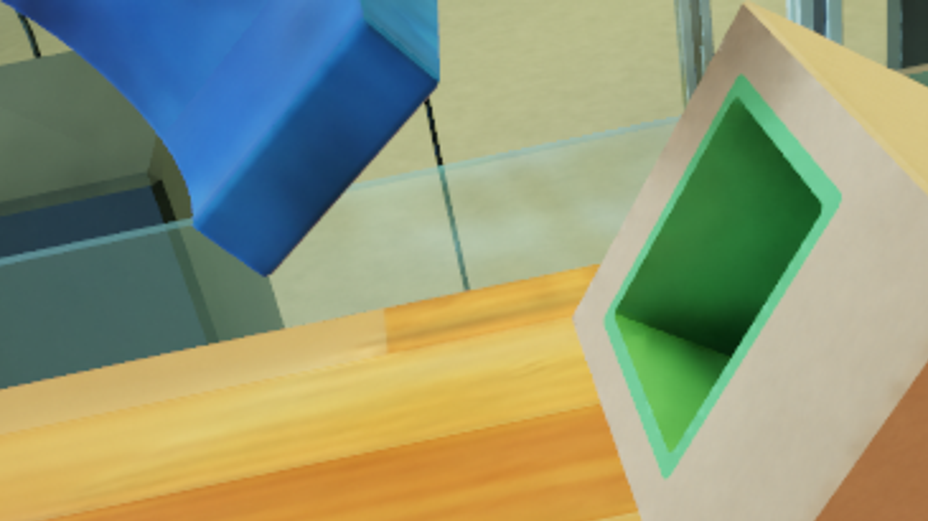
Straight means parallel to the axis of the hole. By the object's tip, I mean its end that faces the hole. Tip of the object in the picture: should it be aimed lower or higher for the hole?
higher

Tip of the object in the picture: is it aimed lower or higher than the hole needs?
lower

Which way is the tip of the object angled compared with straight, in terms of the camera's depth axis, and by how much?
Away from the camera, 3.6°

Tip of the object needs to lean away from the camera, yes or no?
No

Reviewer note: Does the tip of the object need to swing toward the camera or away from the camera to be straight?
The tip needs to swing 3.6° toward the camera.

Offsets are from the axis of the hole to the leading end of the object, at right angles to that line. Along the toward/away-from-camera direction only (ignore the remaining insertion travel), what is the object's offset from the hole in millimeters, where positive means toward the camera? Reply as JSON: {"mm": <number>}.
{"mm": -18.0}

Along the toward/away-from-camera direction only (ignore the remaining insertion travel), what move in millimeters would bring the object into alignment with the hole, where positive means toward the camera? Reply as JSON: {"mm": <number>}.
{"mm": 18.0}

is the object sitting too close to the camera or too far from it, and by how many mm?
too far from the camera, 18.0 mm
